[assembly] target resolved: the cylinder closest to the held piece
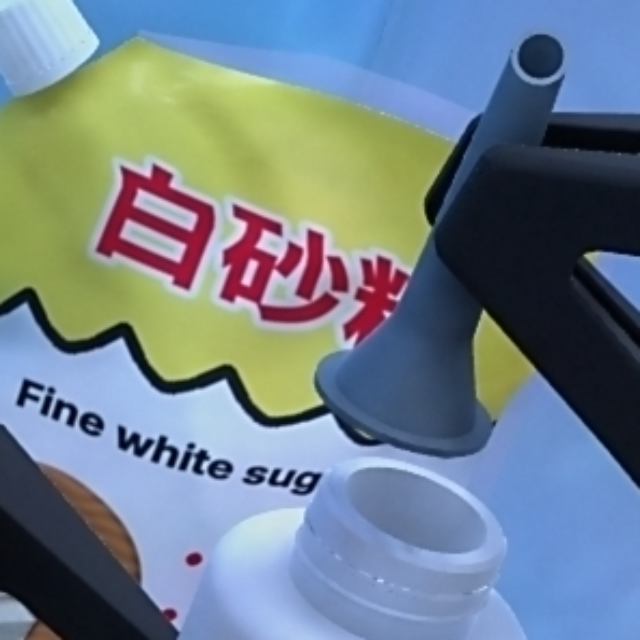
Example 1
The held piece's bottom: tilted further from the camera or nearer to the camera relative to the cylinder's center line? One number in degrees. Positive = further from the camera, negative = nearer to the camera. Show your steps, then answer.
Bottom at (401, 406)
30 mm back along its center line: (487, 189)
If it were straight, that would be at (493, 191)
The difference has a component of 0.2 px further from the camera
At about 3.08 px/mm, that's 0.2 / 3.08 = 0.1 mm
Its upper end leans asin(0.1 / 30) = 0° that way
Final answer: 0

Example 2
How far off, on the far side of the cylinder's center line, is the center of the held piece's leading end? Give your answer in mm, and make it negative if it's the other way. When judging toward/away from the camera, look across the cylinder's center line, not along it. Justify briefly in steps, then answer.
Bottom at (401, 406), cylinder at (416, 509)
Gap along the axis ≈ 15.5 mm
Pushed straight on, it lands at (357, 510)
Its miss has a component of 24.8 px nearer to the camera
Scale that way ≈ 3.69 px/mm
Offset = 24.8 / 3.69 = 6.7 mm
Final answer: -6.7

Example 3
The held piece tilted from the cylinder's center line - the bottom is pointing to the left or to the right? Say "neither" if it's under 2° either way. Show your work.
Bottom at (401, 406)
30 mm back along its center line: (487, 189)
If it were straight, that would be at (493, 191)
The difference has a component of 5.8 px to the left
At about 8.61 px/mm, that's 5.8 / 8.61 = 0.7 mm
Its upper end leans asin(0.7 / 30) = 1° that way, so its bottom points to the right
Final answer: neither

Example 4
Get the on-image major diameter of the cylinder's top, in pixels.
199

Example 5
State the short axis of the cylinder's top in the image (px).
90

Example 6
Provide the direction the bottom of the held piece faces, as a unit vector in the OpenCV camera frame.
[-0.31, 0.84, 0.45]

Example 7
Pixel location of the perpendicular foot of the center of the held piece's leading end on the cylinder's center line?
(461, 406)
